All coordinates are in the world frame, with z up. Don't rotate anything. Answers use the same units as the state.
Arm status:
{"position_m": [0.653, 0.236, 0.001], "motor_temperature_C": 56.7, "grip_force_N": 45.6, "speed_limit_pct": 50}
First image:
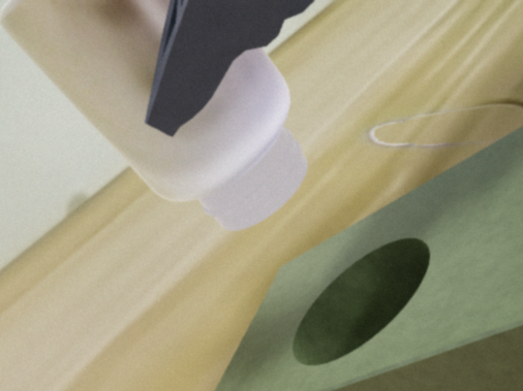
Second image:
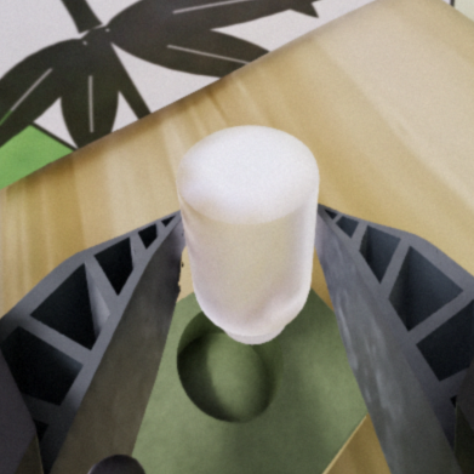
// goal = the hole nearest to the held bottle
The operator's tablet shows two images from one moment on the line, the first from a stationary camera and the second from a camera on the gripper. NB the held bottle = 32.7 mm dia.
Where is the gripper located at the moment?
[0.653, 0.236, 0.001]
